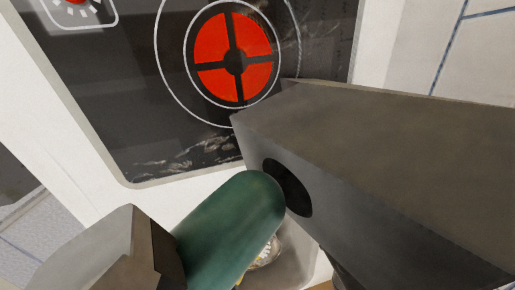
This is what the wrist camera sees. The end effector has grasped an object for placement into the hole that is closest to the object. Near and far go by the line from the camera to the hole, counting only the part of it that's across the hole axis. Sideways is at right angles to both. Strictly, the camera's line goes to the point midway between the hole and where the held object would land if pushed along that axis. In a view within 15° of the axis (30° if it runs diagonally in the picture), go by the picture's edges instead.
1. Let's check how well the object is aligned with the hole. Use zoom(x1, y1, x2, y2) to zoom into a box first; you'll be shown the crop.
zoom(120, 50, 360, 290)
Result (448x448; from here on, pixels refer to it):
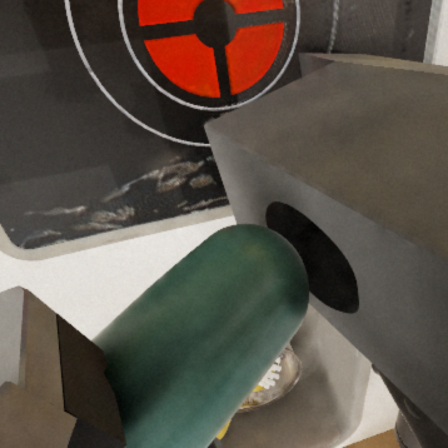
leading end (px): (286,244)
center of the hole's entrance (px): (307,258)
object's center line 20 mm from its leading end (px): (212,322)
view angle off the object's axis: 70°
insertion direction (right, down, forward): [0.78, -0.48, 0.39]
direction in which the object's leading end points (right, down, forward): [0.69, -0.59, 0.41]
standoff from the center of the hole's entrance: 1.1 mm
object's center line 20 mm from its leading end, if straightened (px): (202,309)
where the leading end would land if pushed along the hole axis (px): (290,241)
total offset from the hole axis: 4.9 mm
